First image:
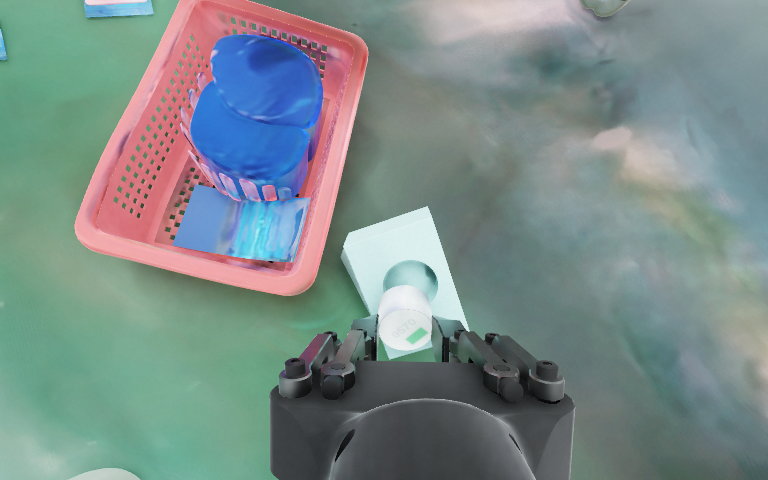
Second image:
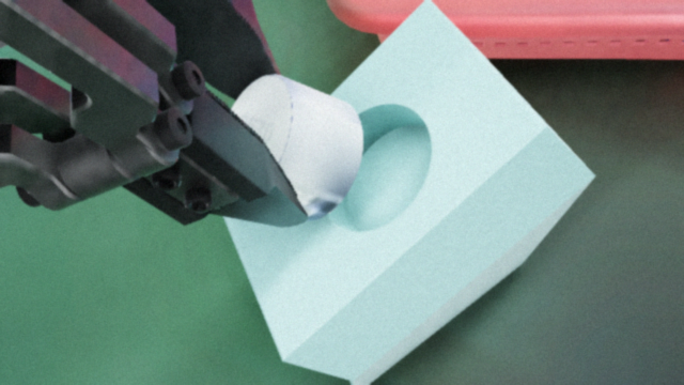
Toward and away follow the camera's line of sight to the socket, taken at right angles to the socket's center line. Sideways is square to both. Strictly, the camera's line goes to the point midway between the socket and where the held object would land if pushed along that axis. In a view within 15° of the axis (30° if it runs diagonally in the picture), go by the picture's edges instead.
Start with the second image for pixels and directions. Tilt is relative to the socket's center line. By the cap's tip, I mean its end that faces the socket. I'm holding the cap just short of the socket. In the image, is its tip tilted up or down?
Up
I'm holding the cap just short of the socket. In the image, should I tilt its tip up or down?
Down
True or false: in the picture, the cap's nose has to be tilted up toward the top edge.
False
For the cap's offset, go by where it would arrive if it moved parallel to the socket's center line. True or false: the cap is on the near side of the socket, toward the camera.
False
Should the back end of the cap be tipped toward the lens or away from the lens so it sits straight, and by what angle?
Toward the lens, 7°
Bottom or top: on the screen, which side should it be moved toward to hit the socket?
top
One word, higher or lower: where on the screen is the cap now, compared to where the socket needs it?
lower
